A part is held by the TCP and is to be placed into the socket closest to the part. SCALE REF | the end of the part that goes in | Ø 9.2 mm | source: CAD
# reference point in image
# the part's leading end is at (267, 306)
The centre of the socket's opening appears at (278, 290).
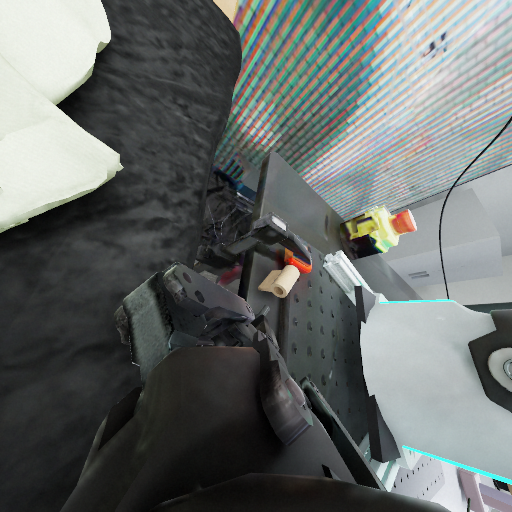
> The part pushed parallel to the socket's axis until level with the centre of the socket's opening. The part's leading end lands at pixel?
(278, 290)

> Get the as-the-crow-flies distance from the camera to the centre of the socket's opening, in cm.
18.2 cm

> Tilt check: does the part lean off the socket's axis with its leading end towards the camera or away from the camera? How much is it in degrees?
Hard to tell from this view: probably between 22 deg towards and 10 deg away. I'd look again from closer, or from another side.

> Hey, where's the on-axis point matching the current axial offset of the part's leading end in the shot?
(267, 306)

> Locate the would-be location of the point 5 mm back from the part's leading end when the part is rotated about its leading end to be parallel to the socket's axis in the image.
(264, 310)

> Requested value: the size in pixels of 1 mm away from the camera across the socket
0.7

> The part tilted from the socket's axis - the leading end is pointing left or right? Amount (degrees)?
Unclear from this view: somewhere between 7 deg left and 25 deg right. I'd look again from closer, or from another side.

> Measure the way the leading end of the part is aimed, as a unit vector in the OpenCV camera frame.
[0.60, -0.66, 0.45]

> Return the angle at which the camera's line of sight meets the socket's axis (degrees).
51

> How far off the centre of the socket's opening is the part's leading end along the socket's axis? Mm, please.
22.1 mm

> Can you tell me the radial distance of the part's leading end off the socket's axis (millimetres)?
0.3
